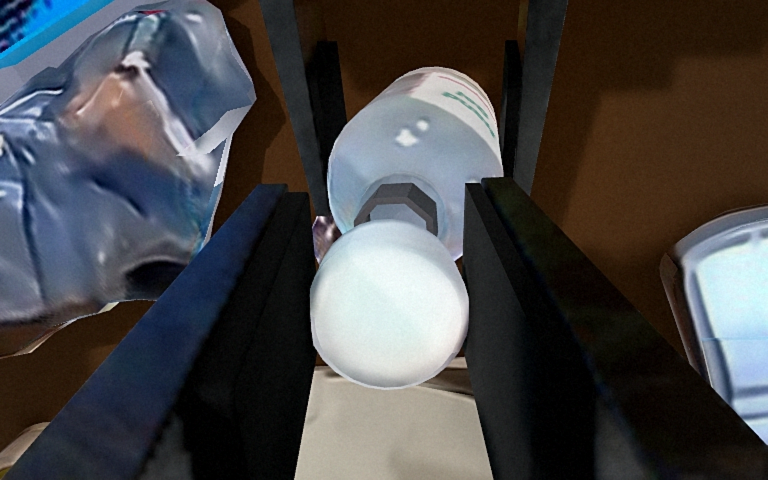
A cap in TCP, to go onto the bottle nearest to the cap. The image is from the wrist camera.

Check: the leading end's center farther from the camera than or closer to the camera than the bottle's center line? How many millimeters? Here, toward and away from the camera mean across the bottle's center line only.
Closer, 3.3 mm
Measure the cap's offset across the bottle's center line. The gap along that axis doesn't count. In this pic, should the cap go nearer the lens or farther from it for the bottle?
Farther
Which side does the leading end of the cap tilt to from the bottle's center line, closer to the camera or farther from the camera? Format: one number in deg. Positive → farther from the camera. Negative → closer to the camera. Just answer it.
+12.9
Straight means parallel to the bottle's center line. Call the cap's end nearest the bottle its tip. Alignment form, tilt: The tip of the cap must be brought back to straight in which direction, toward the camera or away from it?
The tip must be brought back 12.9° toward the camera.
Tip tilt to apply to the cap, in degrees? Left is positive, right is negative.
-5.0°
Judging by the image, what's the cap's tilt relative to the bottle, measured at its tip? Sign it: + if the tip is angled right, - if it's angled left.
-5.0°
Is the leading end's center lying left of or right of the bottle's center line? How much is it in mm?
Right, 2.0 mm
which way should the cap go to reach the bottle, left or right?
left
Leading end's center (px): x=388, y=289
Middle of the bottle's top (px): x=394, y=235
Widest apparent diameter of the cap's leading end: 142 px
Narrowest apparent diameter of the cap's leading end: 135 px
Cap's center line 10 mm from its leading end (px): x=387, y=312
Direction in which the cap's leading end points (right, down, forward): [0.01, -0.23, 0.97]
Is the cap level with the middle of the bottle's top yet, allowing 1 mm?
No
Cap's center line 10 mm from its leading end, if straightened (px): x=376, y=324
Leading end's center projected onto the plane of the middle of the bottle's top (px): x=408, y=224
